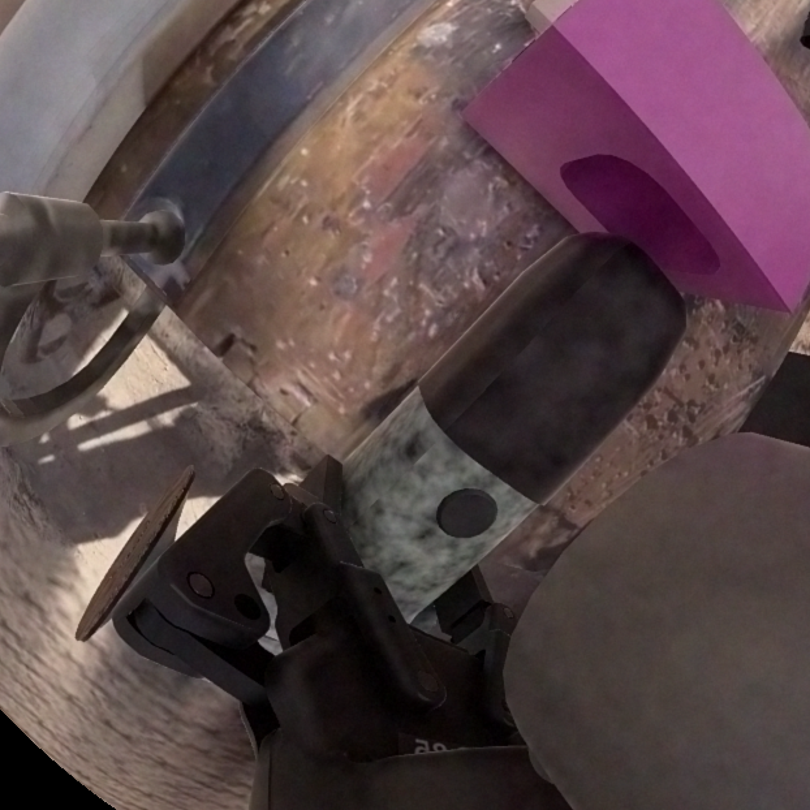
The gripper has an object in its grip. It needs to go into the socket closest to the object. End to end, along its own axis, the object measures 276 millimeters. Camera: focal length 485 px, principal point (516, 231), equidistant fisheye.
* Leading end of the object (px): (635, 271)
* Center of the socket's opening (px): (636, 218)
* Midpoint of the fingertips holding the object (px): (386, 515)
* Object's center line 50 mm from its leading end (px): (547, 370)
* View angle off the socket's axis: 68 degrees
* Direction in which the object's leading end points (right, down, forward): [0.68, -0.71, 0.20]
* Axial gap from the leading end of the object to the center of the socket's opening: 12.8 mm
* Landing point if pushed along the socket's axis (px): (653, 245)
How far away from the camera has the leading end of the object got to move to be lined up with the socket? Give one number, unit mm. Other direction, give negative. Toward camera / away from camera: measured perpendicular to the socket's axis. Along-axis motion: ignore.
-11.5
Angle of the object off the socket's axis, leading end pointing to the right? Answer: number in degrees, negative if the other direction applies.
4
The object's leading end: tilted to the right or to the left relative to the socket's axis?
Right
